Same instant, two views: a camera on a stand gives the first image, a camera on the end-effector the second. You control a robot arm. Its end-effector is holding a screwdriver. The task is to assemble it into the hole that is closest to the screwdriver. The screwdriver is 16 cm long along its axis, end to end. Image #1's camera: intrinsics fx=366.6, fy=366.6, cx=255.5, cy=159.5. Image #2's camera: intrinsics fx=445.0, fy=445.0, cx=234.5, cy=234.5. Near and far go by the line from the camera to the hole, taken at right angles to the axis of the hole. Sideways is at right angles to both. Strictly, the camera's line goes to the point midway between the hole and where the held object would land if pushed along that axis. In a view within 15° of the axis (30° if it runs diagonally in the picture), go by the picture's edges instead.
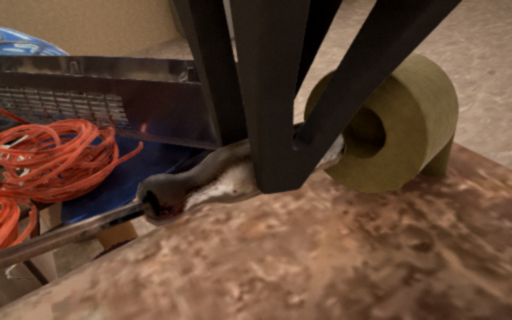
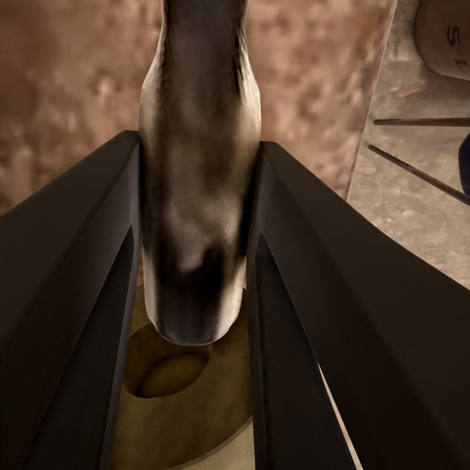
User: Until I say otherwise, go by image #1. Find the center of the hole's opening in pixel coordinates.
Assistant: (358, 132)
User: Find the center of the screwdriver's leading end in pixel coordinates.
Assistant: (332, 138)
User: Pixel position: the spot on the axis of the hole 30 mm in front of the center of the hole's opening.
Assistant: (309, 162)
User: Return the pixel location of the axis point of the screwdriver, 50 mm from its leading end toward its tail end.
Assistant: (208, 184)
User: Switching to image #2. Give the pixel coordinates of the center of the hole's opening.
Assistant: (163, 354)
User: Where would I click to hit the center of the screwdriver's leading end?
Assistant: (193, 322)
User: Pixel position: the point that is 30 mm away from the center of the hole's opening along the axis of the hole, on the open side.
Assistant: (113, 237)
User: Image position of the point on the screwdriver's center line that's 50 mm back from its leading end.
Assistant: (199, 57)
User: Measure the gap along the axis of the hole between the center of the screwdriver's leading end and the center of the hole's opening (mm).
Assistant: 5 mm
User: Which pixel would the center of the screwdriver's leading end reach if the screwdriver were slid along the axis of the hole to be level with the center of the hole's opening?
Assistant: (198, 337)
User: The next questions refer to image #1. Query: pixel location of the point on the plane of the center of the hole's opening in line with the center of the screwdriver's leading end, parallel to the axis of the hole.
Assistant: (339, 134)
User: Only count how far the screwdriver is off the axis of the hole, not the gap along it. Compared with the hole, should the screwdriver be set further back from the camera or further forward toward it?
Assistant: Further forward
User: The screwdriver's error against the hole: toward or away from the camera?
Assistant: Away
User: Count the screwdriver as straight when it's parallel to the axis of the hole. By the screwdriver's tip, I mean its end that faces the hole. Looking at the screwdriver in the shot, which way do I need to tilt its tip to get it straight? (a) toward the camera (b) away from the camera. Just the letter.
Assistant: b
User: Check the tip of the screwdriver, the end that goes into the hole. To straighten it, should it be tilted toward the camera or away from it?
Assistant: Away from it
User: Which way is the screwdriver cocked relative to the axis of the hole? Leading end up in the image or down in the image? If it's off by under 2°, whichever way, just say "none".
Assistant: Down
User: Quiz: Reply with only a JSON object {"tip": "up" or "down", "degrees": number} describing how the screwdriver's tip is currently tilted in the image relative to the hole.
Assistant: {"tip": "down", "degrees": 8}
